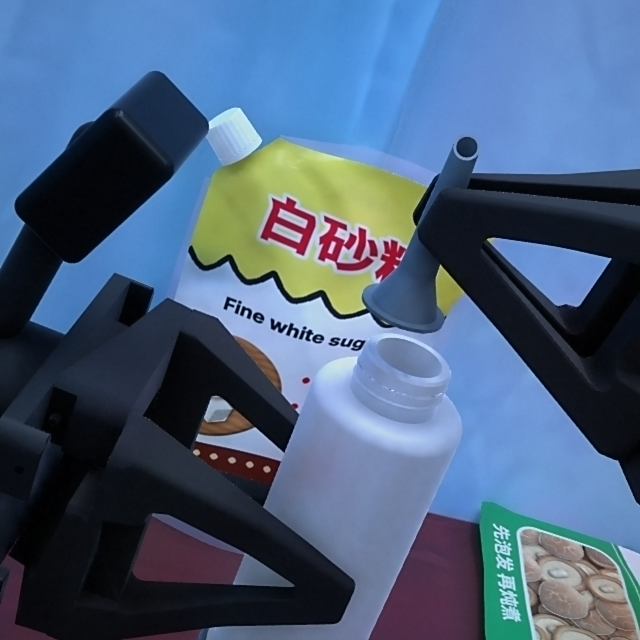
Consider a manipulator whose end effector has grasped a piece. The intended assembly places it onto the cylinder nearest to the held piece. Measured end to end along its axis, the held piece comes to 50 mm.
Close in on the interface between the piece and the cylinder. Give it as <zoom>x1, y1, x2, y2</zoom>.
<zoom>190, 60, 570, 440</zoom>
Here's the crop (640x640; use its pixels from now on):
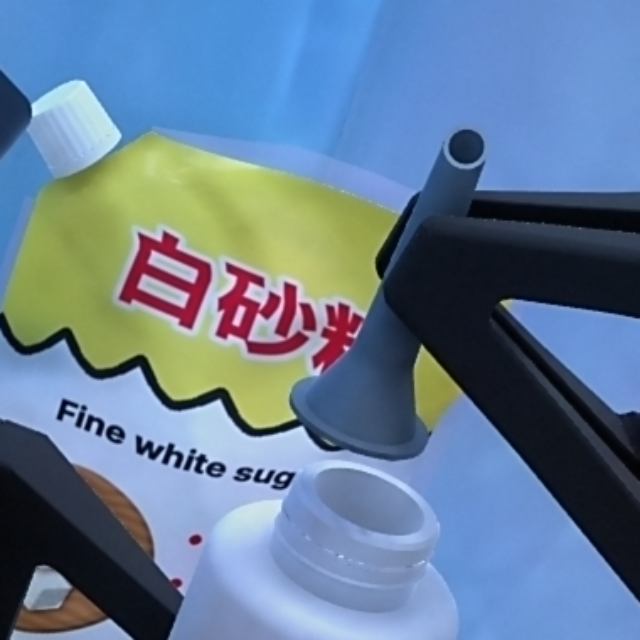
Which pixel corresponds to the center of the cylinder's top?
(369, 500)
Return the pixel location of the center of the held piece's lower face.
(357, 420)
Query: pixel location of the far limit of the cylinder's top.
(382, 468)
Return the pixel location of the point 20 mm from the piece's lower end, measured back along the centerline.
(402, 308)
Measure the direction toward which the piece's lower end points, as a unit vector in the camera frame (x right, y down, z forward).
[-0.31, 0.84, 0.45]
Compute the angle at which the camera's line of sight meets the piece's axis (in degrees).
64.8 degrees
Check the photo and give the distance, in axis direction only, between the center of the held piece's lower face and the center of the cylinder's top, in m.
0.0155 m
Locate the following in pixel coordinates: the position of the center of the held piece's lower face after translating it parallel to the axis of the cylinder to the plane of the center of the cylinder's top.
(323, 501)
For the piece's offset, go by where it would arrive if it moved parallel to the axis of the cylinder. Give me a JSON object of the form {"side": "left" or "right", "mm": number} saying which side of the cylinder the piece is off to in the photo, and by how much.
{"side": "left", "mm": 6.7}
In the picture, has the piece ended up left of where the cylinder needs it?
Yes
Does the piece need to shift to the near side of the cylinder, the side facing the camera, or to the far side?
far
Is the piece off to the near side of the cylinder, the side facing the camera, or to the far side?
near
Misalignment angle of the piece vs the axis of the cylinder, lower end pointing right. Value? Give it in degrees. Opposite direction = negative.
1.3
